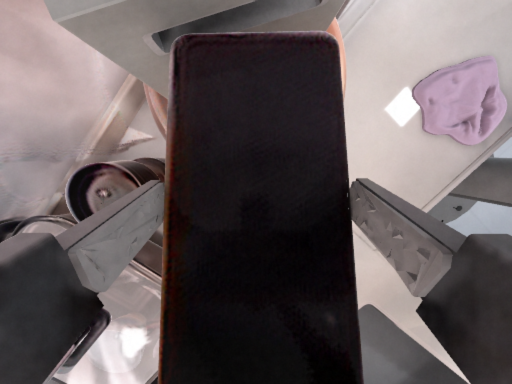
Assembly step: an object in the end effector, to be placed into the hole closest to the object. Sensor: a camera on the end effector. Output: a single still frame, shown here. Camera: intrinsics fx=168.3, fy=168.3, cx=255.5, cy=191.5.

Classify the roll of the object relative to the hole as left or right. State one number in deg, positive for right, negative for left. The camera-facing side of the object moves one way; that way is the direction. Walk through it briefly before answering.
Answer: Across its leading end, its midline runs from [182, 41] to [325, 37]
Matched to the hole, that would run from [182, 40] to [325, 37]
So it's rolled about 0°
Answer: 0
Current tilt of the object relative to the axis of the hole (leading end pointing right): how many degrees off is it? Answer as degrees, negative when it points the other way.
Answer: +12
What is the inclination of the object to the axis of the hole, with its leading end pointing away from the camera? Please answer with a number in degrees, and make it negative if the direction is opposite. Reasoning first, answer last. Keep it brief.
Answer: If it were straight, the object would be seen about 62° from end-on
It's seen about 42° from end-on
Its rear end leans 62 - 42 = 20° toward the camera, so its leading end points away from the camera
Answer: +20
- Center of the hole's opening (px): [241, 18]
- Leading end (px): [253, 39]
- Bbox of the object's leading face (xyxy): [178, 27, 329, 49]
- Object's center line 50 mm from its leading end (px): [255, 140]
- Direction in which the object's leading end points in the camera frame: [-0.02, -0.99, 0.10]
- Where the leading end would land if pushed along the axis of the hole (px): [248, 17]
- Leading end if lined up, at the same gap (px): [246, 41]
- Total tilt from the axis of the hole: 24 deg
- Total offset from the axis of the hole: 3.4 mm
